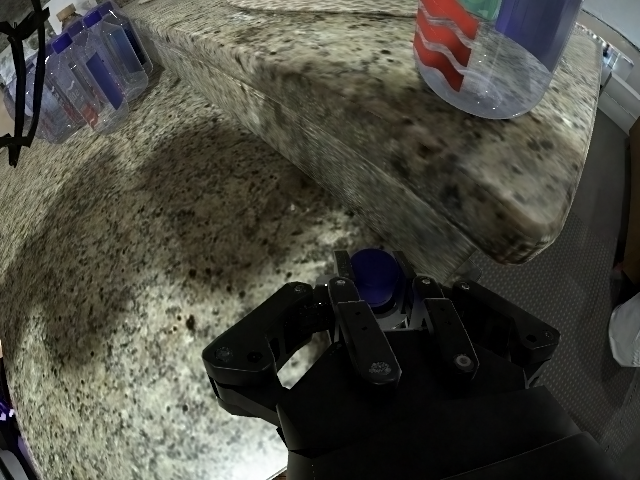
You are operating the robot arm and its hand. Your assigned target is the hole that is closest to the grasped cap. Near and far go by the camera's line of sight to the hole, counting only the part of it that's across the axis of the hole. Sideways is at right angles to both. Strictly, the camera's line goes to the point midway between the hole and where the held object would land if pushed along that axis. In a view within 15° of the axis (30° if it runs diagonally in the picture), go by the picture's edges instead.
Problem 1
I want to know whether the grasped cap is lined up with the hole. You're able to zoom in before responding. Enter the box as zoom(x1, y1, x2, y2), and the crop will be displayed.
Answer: zoom(330, 220, 450, 340)
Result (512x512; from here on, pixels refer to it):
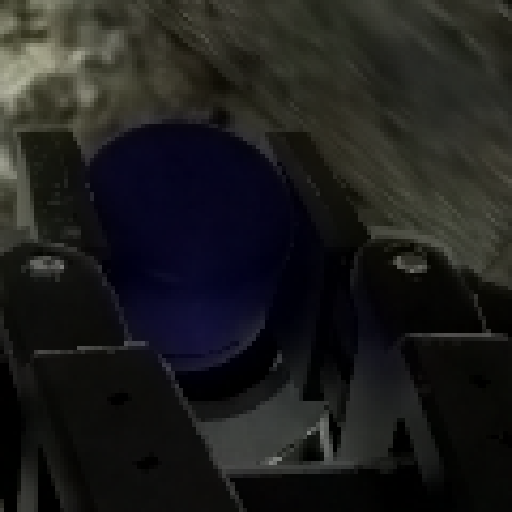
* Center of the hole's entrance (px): (198, 305)
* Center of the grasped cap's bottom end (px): (167, 284)
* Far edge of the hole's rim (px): (228, 218)
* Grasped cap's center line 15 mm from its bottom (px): (183, 217)
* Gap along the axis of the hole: 17.8 mm
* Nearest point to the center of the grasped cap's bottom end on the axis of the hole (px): (212, 271)
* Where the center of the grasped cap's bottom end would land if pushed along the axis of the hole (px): (158, 317)
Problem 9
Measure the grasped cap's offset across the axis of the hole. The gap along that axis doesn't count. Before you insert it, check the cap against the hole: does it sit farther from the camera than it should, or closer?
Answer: Closer
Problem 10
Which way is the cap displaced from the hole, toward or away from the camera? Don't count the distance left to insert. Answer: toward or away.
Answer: toward
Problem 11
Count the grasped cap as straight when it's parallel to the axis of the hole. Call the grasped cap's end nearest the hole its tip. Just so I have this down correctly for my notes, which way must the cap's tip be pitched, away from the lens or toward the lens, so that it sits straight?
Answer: Away
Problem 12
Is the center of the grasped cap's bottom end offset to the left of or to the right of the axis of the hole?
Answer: Left
